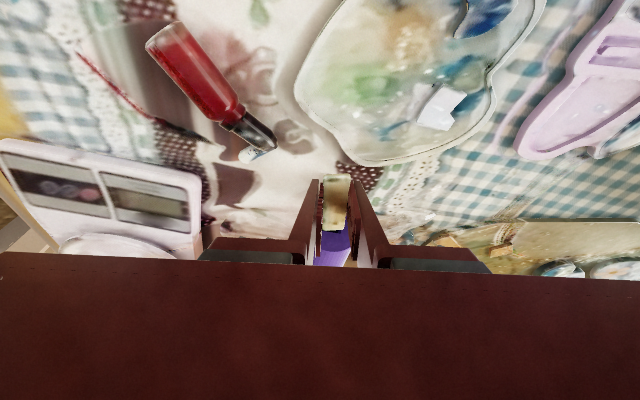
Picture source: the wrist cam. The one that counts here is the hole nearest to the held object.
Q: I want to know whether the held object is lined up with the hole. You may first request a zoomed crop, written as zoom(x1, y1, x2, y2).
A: zoom(260, 160, 390, 290)
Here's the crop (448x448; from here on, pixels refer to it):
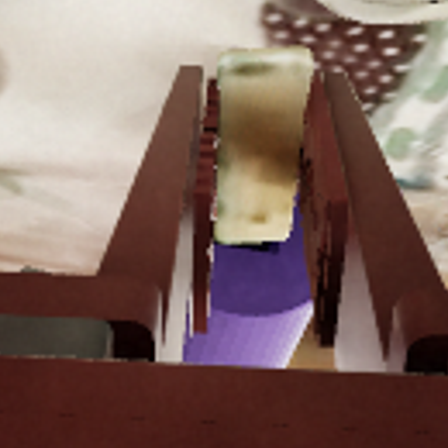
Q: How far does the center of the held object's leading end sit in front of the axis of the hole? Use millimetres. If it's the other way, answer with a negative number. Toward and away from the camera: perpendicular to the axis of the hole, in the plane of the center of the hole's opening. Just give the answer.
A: 8
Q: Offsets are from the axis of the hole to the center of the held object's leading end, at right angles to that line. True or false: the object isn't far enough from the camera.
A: True
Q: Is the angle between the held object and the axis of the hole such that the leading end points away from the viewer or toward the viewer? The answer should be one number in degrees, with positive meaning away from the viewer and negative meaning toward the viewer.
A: -6
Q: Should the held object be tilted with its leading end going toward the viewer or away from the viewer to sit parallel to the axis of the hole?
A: away
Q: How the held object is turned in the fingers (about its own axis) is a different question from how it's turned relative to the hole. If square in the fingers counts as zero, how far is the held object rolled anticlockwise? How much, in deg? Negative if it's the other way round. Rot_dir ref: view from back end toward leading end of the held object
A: 3
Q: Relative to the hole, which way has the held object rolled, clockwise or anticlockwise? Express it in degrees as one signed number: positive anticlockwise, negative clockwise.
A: 2
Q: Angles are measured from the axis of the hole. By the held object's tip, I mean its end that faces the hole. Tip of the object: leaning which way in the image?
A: Right
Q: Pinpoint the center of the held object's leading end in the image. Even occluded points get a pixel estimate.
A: [250, 237]
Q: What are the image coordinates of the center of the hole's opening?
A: [239, 235]
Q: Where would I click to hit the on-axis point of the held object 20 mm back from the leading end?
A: [255, 145]
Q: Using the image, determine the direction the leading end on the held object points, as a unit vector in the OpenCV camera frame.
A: [-0.02, 0.82, 0.57]
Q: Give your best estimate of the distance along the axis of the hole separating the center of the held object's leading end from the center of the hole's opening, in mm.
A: 10
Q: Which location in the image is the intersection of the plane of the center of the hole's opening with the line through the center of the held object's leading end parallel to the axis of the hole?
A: [237, 270]
